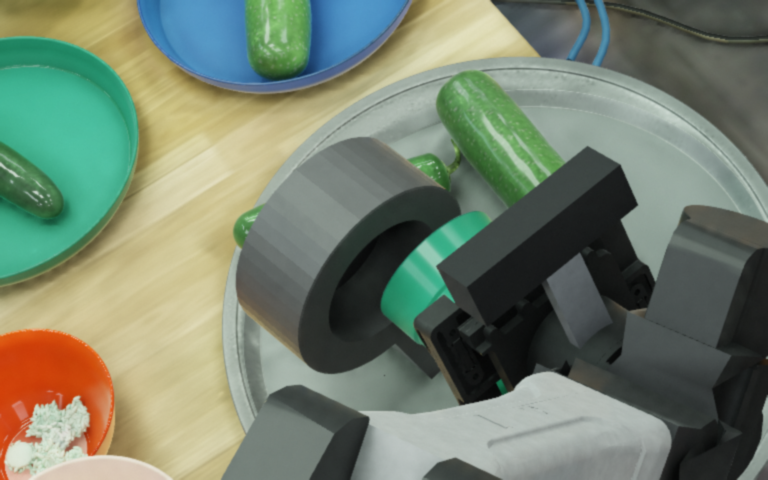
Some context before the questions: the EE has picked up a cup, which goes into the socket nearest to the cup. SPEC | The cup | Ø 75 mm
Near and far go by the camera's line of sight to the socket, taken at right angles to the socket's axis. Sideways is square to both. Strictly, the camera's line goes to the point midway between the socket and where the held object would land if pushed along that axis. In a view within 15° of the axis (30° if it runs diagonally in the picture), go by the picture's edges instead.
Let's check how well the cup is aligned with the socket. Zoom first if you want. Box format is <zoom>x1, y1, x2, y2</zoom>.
<zoom>270, 100, 600, 430</zoom>
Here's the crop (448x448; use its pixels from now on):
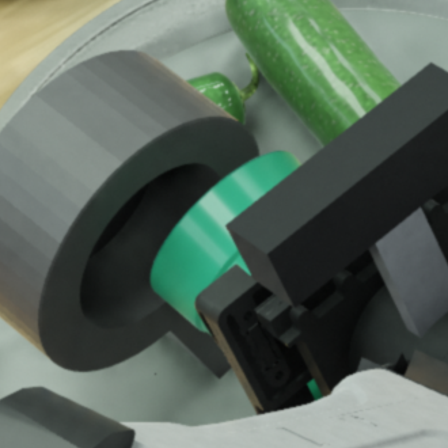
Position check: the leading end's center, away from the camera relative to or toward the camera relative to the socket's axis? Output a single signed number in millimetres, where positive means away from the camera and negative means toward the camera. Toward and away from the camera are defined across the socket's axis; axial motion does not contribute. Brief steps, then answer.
Leading end at (223, 222), socket at (153, 246)
Gap along the axis ≈ 13.4 mm
Pushed straight in, it lands at (199, 203)
Its miss has a component of 9.4 px away from the camera
Scale that way ≈ 1.27 px/mm
Offset = 9.4 / 1.27 = 7.4 mm
=> 7.4
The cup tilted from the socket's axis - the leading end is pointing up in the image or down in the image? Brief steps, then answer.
Leading end at (223, 222)
10 mm back along its center line: (240, 239)
If it were straight, that would be at (241, 236)
The difference has a component of 3.3 px down in the image
At about 2.61 px/mm, that's 3.3 / 2.61 = 1.3 mm
Its rear end leans asin(1.3 / 10) = 7° that way, so its leading end points up in the image
=> up
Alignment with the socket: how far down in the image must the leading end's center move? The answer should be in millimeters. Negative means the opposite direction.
24.2
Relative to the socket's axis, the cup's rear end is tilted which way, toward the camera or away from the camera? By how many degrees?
9 degrees away
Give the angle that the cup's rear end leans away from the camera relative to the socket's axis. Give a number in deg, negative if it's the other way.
9
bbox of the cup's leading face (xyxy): [149, 149, 296, 293]
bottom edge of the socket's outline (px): (92, 324)
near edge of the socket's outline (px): (113, 216)
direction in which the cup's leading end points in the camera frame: [-0.65, -0.67, 0.36]
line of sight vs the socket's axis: 61 degrees
